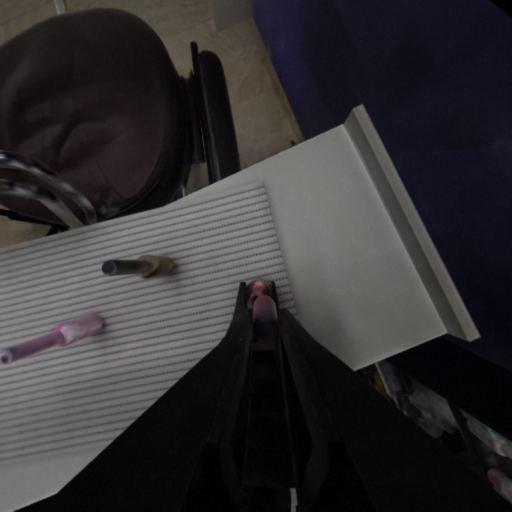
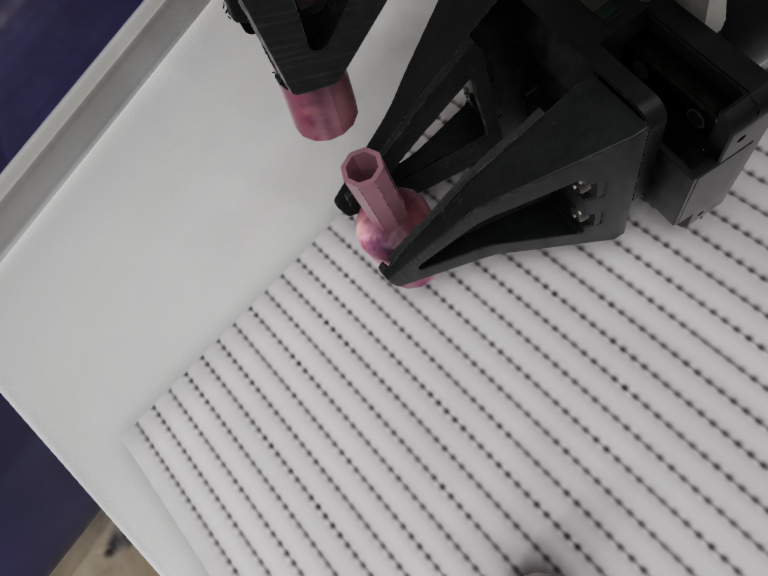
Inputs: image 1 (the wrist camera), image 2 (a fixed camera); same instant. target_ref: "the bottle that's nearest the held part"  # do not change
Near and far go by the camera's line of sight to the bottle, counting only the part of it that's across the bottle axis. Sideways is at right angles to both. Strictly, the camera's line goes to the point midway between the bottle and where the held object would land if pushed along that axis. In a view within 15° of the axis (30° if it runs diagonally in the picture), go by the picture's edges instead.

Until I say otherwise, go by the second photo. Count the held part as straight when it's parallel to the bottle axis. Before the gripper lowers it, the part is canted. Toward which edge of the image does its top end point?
Right
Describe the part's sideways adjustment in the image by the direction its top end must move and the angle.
Left, 9°
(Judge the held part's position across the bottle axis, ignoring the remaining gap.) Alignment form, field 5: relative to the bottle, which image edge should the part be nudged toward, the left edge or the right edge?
Right edge
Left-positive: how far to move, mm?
-1.3 mm
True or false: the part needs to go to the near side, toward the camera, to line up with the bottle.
True
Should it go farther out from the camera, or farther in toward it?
Farther in toward the camera, 7.2 mm.
